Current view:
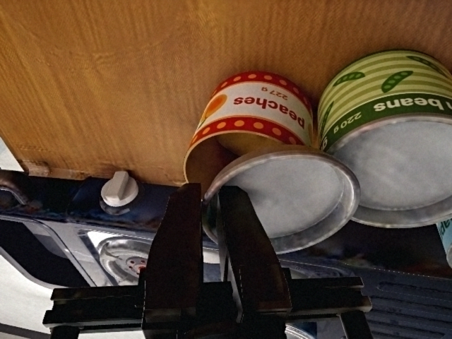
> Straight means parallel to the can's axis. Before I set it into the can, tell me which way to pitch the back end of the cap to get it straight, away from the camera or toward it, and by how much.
Away from the camera by 1.6°

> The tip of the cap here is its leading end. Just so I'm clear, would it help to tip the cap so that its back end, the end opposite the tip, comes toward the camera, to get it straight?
No

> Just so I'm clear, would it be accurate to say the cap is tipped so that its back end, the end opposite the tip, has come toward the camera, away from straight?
Yes

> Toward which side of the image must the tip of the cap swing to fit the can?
Right

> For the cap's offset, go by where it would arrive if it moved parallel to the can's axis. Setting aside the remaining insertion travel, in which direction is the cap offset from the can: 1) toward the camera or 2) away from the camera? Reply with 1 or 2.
1

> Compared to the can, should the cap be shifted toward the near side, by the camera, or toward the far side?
Toward the far side, 10.8 mm.

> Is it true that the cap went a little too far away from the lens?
No

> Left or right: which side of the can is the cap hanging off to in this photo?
right
